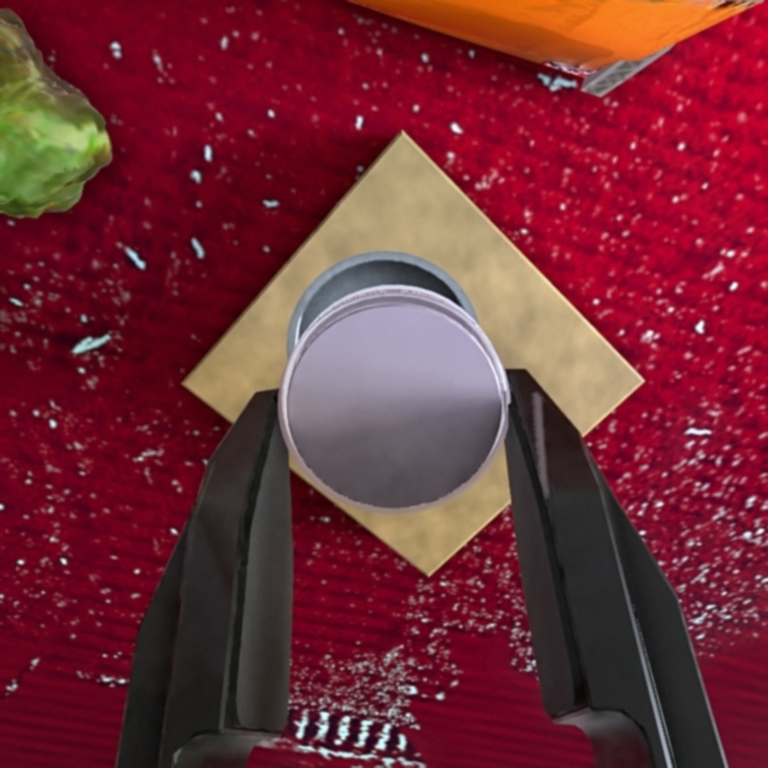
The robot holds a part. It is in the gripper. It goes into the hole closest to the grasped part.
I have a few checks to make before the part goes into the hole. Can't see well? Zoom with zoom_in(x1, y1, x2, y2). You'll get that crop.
zoom_in(210, 140, 580, 510)
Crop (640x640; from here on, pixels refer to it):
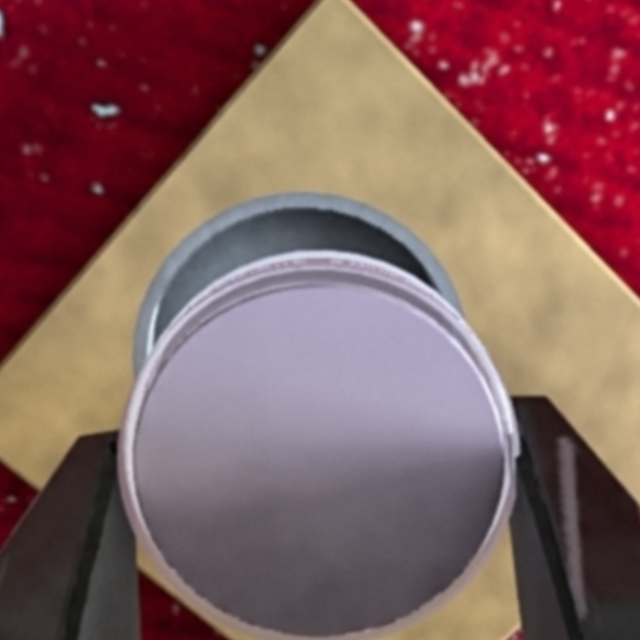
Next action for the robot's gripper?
Swing the part's rear end 3 deg to the right and 3 deg further from the camera, pivoting on its leading end. Then slide it straight in.
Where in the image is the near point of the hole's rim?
(275, 209)
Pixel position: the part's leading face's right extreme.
(497, 402)
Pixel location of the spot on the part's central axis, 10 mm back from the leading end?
(318, 459)
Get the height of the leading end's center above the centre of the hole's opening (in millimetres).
28.4
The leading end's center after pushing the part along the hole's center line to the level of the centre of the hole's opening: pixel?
(305, 360)
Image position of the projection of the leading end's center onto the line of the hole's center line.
(312, 433)
